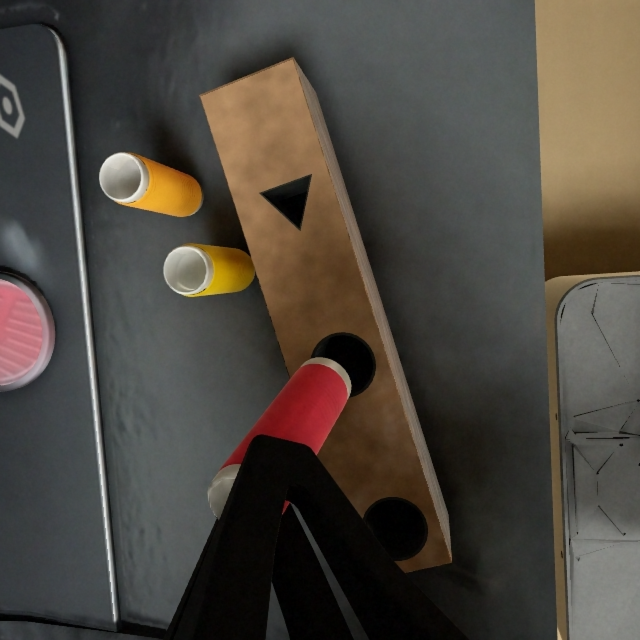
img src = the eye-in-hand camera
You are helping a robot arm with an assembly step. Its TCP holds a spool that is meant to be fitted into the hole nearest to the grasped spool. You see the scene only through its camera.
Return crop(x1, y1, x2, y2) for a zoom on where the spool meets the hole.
crop(240, 290, 400, 450)
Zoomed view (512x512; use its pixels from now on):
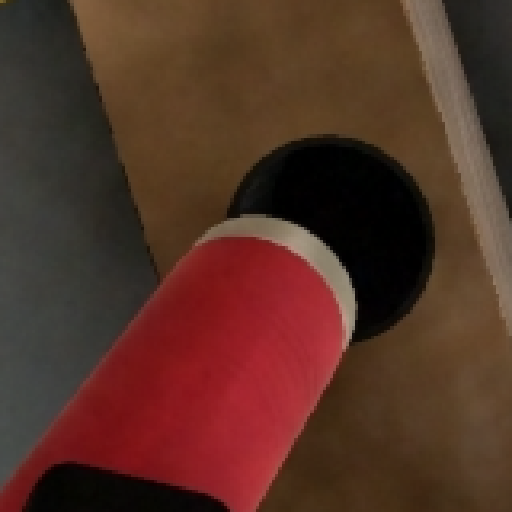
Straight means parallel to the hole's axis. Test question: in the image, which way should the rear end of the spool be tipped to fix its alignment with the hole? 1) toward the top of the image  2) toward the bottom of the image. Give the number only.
1
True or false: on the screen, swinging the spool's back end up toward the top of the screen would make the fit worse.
False
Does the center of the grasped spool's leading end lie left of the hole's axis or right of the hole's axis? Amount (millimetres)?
left, 0.5 mm
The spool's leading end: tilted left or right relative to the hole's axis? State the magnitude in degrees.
right, 9.3°
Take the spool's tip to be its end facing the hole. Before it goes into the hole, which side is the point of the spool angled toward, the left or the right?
It's angled toward the right.
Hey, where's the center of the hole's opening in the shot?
(328, 241)
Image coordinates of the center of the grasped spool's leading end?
(270, 294)
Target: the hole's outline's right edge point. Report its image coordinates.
(425, 243)
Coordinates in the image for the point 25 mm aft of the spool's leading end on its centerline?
(174, 439)
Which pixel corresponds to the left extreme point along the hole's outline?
(233, 238)
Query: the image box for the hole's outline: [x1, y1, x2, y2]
[234, 145, 425, 335]
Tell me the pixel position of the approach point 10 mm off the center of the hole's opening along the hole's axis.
(315, 255)
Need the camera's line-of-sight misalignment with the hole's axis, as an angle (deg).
12.0°
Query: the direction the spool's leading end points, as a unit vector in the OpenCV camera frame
[0.32, -0.39, 0.86]
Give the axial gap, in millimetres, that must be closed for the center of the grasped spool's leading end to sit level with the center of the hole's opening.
Can't tell exactly when looking along the axis: roughly 20 to 43 mm. A side view would settle it.
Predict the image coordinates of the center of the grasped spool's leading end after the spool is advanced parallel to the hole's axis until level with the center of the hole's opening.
(323, 238)
